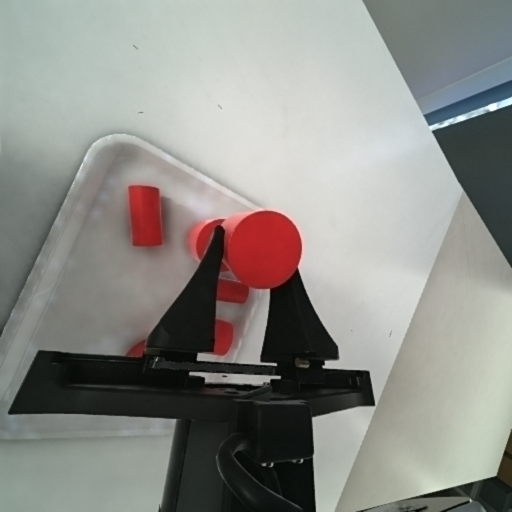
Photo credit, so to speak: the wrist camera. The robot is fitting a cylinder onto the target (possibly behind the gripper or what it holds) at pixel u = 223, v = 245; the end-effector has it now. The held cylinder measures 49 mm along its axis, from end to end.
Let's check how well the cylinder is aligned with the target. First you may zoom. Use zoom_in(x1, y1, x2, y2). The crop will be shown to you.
zoom_in(170, 150, 330, 310)
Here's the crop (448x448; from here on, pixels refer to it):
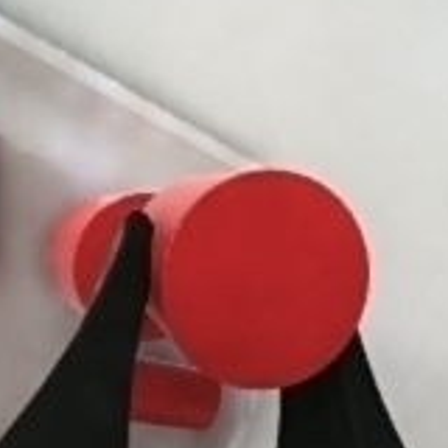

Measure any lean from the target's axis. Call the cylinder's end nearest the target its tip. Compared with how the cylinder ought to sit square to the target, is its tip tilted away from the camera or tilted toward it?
Away from the camera

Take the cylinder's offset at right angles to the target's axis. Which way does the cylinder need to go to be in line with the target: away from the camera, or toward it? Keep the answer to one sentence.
It needs to go toward the camera.

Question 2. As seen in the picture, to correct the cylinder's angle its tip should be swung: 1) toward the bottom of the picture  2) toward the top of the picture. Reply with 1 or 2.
1

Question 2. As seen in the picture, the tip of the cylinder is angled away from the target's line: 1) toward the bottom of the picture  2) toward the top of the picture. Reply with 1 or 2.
2

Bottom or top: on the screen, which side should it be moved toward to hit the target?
bottom

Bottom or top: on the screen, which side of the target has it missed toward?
top
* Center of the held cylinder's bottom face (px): (208, 258)
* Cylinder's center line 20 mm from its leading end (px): (229, 266)

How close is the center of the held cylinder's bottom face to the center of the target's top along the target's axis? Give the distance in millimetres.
Hard to tell from this far: probably 15 to 34 mm. A closer look would help.
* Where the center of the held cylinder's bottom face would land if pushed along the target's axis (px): (182, 253)
